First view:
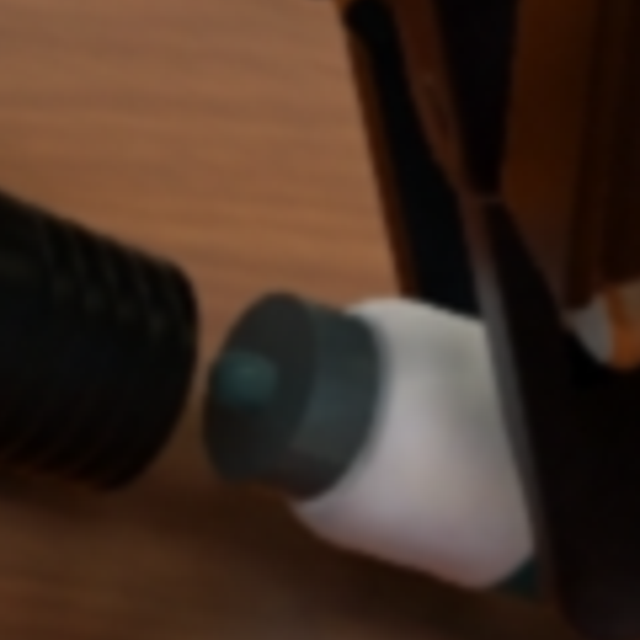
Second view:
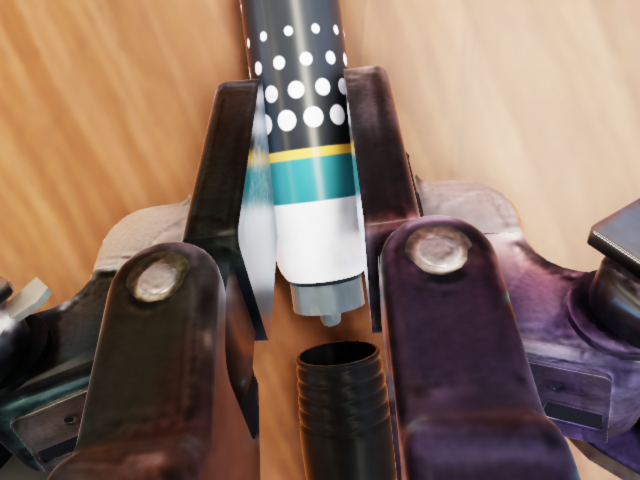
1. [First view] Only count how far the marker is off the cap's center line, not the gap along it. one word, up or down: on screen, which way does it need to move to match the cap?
down
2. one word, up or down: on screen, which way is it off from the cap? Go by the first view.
up
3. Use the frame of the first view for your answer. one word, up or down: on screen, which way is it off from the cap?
up
